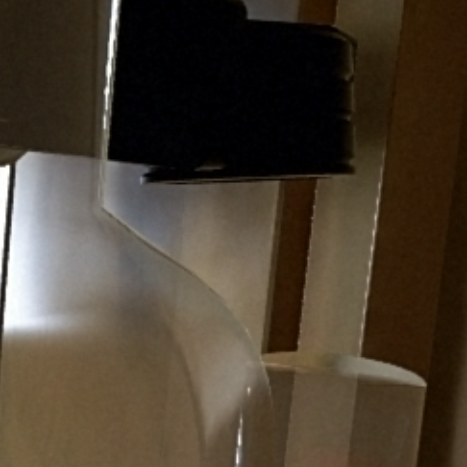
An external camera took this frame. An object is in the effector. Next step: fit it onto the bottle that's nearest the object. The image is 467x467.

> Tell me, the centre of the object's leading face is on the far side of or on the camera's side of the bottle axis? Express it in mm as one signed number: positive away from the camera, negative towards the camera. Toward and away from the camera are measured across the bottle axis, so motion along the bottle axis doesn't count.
+4.6

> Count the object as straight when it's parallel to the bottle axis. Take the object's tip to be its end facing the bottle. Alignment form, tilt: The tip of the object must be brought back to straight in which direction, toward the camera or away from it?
The tip must be brought back 4° away from the camera.

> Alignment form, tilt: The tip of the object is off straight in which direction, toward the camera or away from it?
The tip is off straight by 4° toward the camera.

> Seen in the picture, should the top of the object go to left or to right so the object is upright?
right

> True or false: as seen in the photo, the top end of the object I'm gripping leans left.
True
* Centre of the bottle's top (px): [336, 373]
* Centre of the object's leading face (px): [250, 180]
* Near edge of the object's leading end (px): [242, 179]
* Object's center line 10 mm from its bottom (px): [246, 107]
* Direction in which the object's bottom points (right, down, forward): [0.04, 1.00, 0.07]
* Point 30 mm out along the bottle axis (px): [361, 156]
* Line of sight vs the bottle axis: 77 degrees
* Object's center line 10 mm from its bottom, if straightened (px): [257, 108]
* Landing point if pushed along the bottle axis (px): [232, 355]
